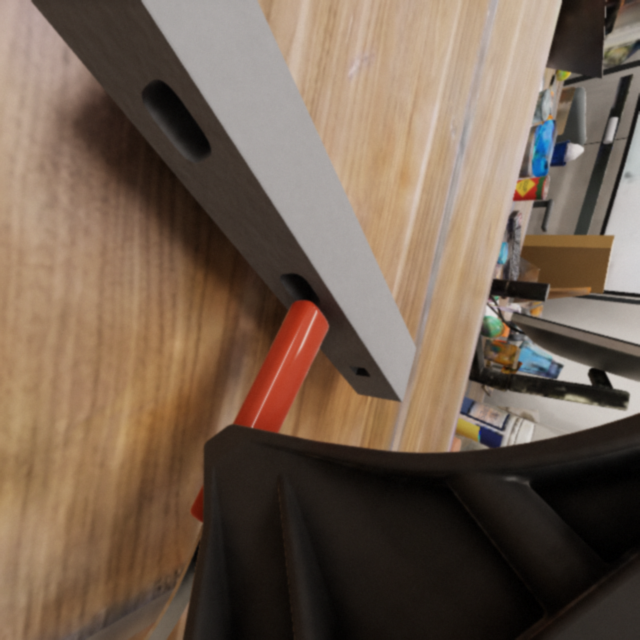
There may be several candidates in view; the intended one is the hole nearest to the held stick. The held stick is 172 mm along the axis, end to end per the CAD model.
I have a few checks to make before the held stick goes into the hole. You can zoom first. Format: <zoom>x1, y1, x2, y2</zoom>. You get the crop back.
<zoom>170, 210, 380, 420</zoom>
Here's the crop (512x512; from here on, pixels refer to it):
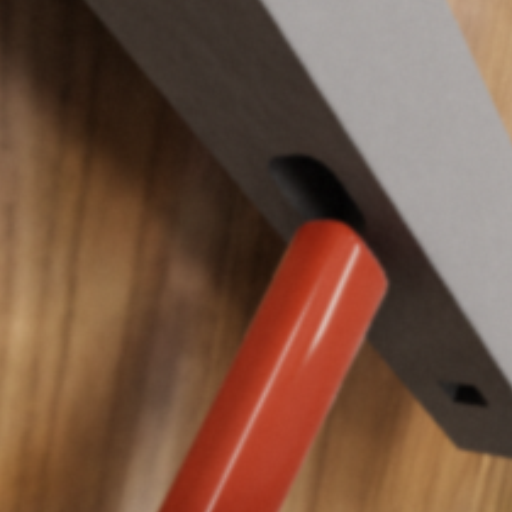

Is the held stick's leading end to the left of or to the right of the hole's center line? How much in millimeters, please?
9 mm right

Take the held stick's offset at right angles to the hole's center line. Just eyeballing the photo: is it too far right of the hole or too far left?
It's too far right.

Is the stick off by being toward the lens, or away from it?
Away from the lens, 4 mm.
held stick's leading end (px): (349, 245)
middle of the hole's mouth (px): (317, 197)
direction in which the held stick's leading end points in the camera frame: [0.37, -0.79, 0.49]
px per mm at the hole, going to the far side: 2.9
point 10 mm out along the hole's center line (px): (295, 238)
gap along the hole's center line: 4 mm
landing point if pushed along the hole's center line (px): (357, 229)
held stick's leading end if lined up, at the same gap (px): (308, 213)
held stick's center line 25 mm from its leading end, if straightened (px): (293, 359)
